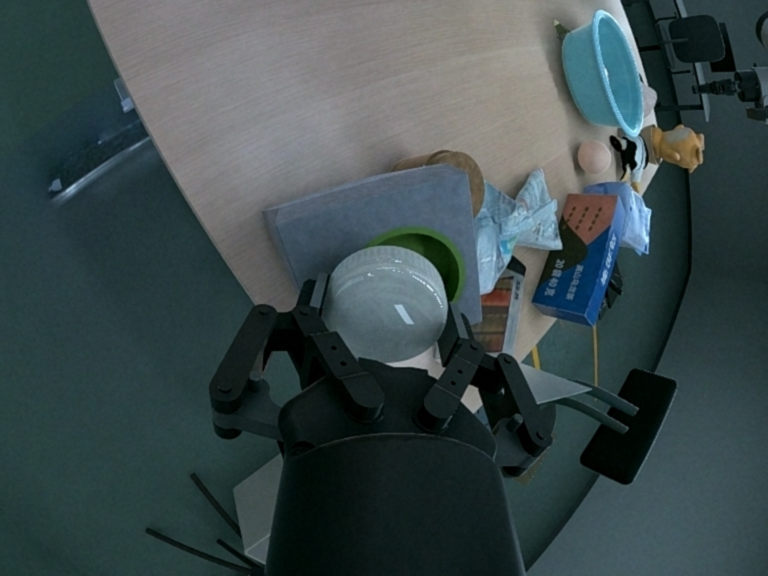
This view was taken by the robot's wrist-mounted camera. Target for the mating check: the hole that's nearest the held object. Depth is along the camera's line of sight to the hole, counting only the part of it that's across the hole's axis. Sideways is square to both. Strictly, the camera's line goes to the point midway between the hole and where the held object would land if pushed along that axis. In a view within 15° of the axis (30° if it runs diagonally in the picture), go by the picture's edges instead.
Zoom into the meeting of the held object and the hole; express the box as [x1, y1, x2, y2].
[230, 200, 490, 460]
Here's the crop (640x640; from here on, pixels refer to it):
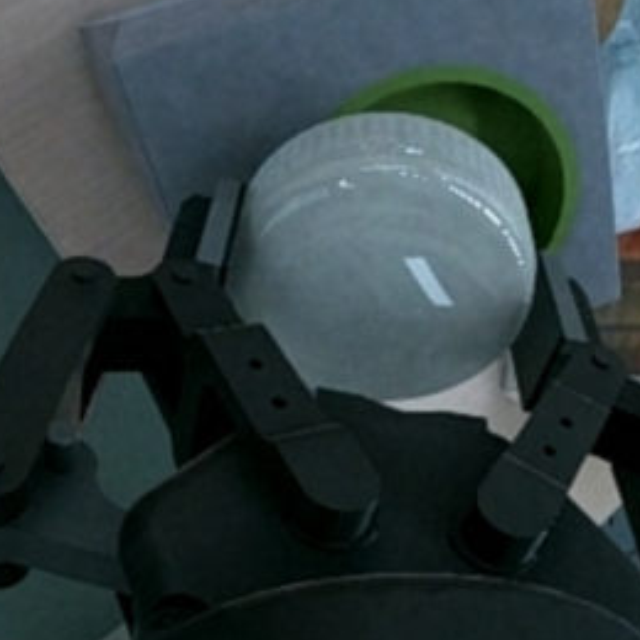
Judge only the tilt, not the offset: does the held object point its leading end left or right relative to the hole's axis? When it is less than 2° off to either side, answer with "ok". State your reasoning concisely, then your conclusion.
Leading end at x=383, y=239
20 mm back along its center line: x=383, y=292
If it were straight, that would be at x=402, y=284
The difference has a component of 20.6 px left
At about 4.47 px/mm, that's 20.6 / 4.47 = 4.6 mm
Its back end leans asin(4.6 / 20) = 13° that way, so its leading end points right
Final answer: Right
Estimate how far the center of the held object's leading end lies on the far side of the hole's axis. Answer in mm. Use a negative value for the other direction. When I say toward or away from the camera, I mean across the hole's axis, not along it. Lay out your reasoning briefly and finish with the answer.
Leading end at x=383, y=239, hole at x=436, y=211
Gap along the axis ≈ 19.9 mm
Pushed straight in, it lands at x=367, y=201
Its miss has a component of 39.8 px to the near side
Scale that way ≈ 3.22 px/mm
Offset = 39.8 / 3.22 = 12.4 mm
Final answer: -12.4
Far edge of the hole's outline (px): x=480, y=309
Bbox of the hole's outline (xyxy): [298, 81, 563, 324]
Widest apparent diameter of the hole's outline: 275 px
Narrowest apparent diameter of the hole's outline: 231 px
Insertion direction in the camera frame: [-0.21, -0.48, 0.85]
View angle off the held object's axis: 36°
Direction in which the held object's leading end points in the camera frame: [0.01, -0.57, 0.82]
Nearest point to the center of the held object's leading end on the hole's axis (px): x=456, y=249
